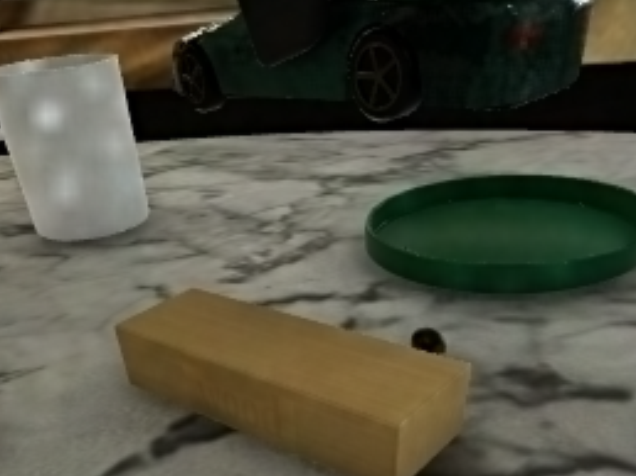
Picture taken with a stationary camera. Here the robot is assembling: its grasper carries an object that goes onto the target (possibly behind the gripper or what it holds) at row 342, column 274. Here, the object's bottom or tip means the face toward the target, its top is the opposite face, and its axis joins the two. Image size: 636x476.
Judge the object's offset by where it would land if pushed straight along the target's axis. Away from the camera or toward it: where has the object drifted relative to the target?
Away from it
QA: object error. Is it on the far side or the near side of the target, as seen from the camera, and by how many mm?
Far side, 11.9 mm
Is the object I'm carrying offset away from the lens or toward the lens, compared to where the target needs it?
It's offset away from the lens.
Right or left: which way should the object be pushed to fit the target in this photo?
It should be pushed to the left.
